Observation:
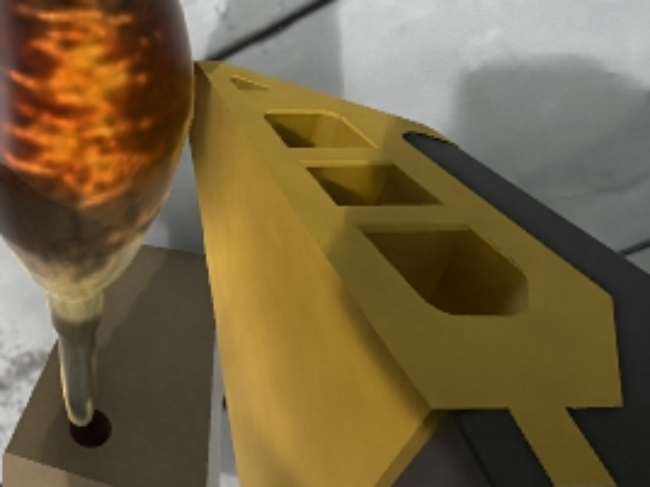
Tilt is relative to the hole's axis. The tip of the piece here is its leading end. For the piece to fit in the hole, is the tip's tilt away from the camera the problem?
Yes
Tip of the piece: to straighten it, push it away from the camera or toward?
Toward
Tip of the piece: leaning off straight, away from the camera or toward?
Away
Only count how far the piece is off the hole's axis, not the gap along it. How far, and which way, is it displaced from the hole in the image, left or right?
2.0 mm left
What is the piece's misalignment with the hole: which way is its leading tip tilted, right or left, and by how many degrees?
Right, 2 degrees
